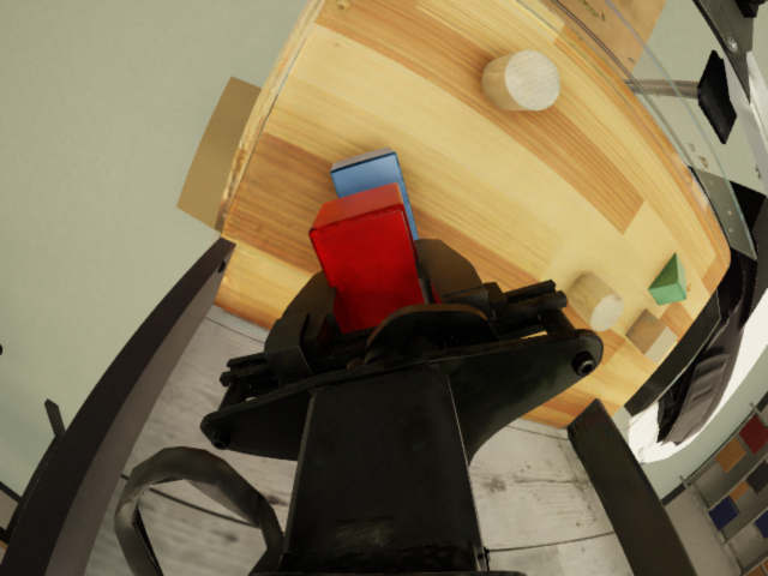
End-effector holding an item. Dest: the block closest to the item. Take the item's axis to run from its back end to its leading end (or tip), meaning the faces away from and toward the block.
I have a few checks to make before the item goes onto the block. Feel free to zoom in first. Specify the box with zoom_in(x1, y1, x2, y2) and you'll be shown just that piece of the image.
zoom_in(180, 110, 520, 450)
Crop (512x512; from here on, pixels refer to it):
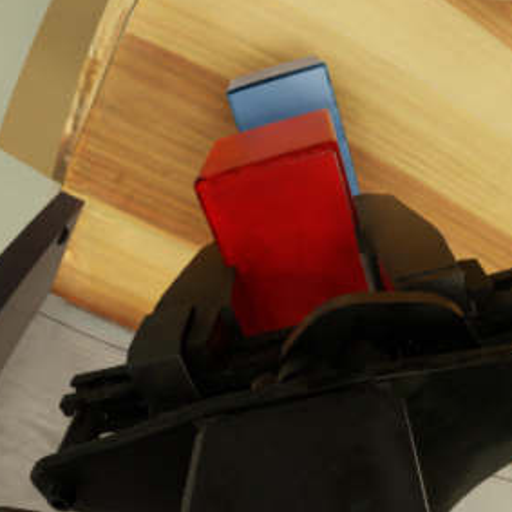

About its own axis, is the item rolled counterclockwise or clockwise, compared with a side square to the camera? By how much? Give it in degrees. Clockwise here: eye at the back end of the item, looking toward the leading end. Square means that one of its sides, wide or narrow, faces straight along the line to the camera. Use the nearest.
14° counterclockwise

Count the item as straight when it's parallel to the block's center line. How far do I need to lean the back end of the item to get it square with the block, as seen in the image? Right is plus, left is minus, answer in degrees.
4°

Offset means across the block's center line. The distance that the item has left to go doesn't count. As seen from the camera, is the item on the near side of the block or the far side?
far

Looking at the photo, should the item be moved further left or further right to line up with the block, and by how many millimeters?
Further right, 3.3 mm

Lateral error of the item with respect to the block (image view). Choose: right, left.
Left
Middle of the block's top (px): [305, 175]
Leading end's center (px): [304, 231]
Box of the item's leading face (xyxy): [212, 107, 381, 332]
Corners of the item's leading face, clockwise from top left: [212, 140], [328, 107], [381, 309], [285, 332]
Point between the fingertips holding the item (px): [305, 249]
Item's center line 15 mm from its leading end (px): [305, 260]
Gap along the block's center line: 19.4 mm
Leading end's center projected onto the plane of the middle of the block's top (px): [299, 205]
